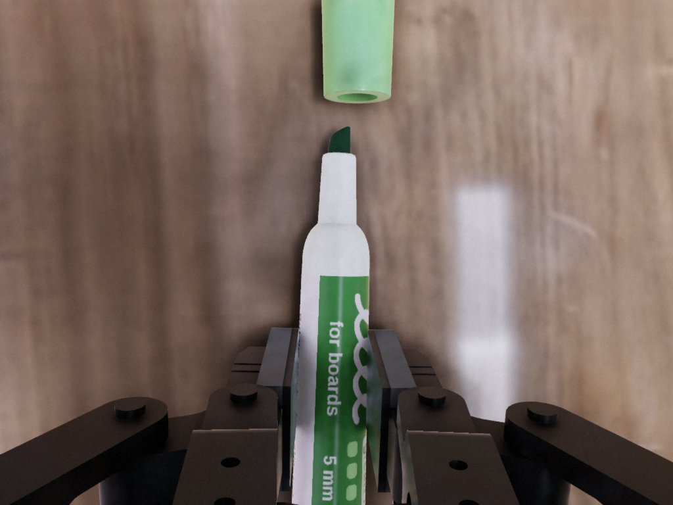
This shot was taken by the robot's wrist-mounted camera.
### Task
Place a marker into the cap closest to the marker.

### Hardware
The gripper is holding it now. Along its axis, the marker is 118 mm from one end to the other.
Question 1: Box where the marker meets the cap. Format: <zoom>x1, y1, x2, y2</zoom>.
<zoom>240, 60, 430, 250</zoom>
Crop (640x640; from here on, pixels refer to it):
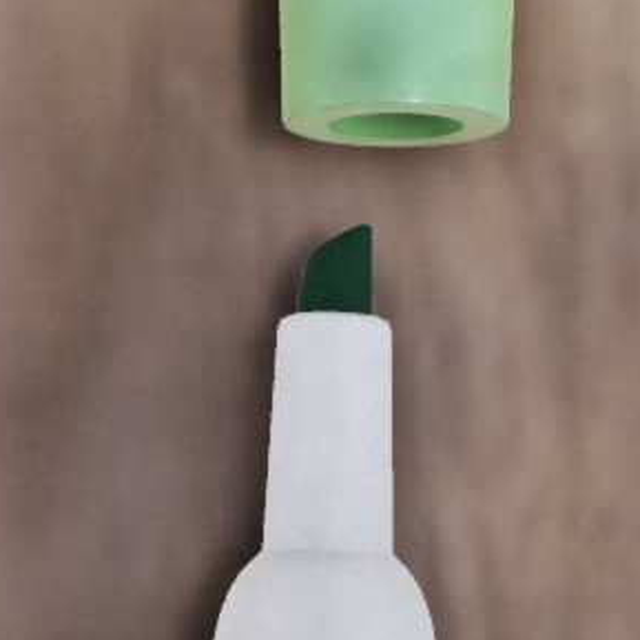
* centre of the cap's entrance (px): (395, 126)
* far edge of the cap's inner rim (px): (394, 139)
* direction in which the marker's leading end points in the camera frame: [0.03, -1.00, -0.02]
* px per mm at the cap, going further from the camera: 2.8
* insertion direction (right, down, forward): [0.01, -1.00, -0.05]
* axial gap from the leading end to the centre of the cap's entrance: 6.6 mm
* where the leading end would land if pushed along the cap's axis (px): (350, 130)

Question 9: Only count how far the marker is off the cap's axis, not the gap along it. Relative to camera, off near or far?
Far

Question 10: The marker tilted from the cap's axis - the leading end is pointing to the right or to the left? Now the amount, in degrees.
1 degree right
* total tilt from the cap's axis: 2 degrees
